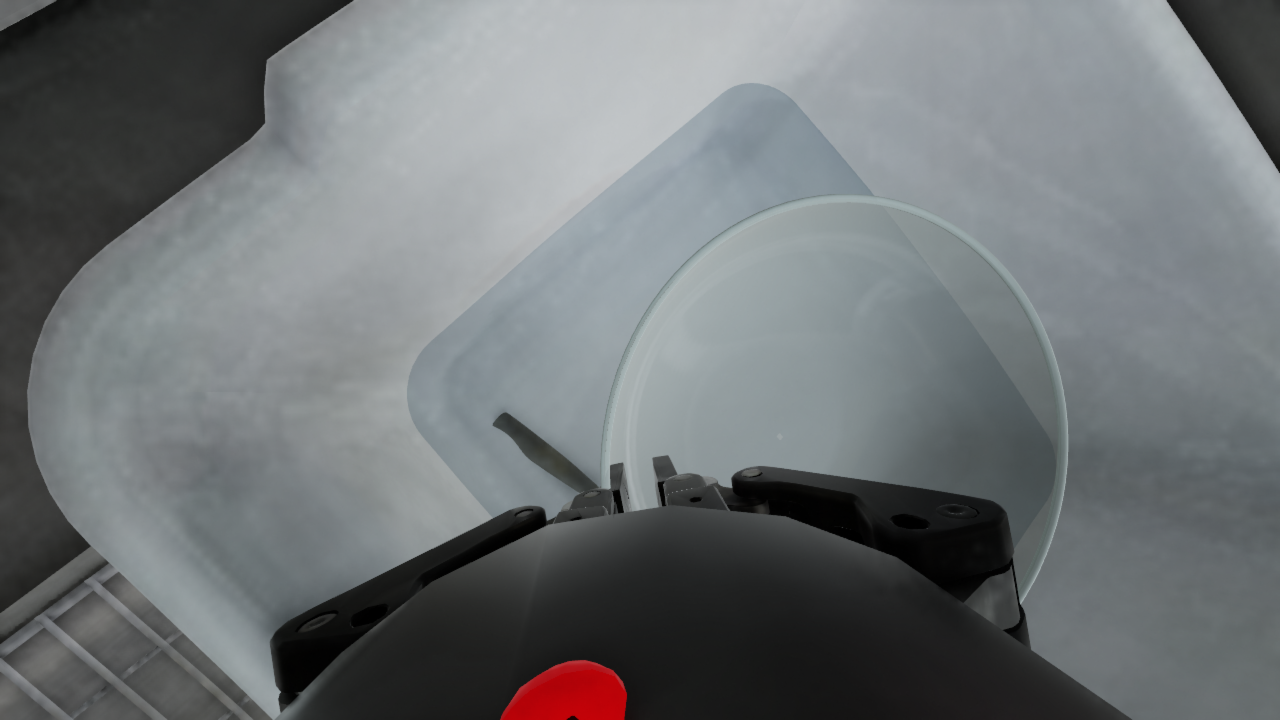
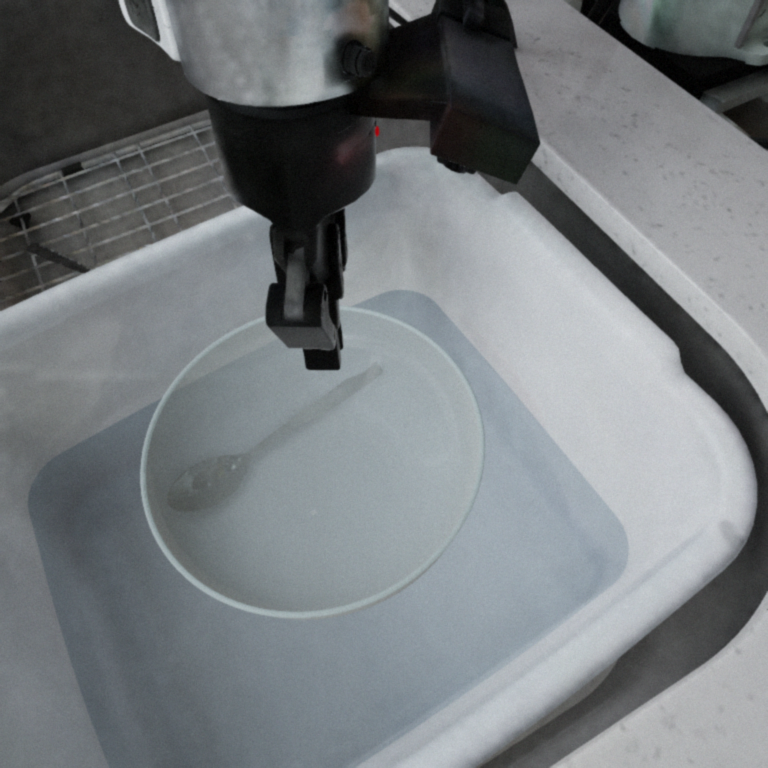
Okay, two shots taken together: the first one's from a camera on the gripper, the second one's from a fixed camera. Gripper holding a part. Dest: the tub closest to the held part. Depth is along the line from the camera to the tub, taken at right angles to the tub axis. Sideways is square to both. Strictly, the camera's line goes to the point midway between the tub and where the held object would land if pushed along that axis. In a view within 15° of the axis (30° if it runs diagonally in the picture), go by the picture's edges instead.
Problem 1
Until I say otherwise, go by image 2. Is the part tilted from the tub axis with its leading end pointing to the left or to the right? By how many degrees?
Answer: 1 degree right
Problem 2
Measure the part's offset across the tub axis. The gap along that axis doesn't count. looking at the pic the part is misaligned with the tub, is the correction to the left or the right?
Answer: to the left
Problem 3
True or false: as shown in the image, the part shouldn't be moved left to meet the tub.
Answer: False
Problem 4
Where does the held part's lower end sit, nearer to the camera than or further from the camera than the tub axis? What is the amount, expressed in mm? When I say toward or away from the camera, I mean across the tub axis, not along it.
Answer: 7.9 mm further
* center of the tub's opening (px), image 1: [792, 439]
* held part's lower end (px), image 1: [769, 425]
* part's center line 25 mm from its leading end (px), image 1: [796, 434]
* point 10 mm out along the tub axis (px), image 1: [803, 442]
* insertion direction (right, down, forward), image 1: [-0.18, 0.01, 0.98]
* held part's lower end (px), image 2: [329, 488]
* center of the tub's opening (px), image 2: [311, 510]
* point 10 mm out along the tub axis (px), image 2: [308, 503]
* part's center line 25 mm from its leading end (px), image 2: [322, 471]
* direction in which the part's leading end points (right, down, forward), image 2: [0.07, 0.53, 0.84]
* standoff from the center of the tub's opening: 3.3 mm
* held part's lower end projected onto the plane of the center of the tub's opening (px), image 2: [329, 490]
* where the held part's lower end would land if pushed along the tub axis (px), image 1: [766, 424]
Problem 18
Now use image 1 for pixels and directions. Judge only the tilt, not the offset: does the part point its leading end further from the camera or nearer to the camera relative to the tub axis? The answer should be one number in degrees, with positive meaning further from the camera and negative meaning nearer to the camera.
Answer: -1
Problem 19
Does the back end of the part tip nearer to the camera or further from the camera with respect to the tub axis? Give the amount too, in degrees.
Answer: 1 degree further
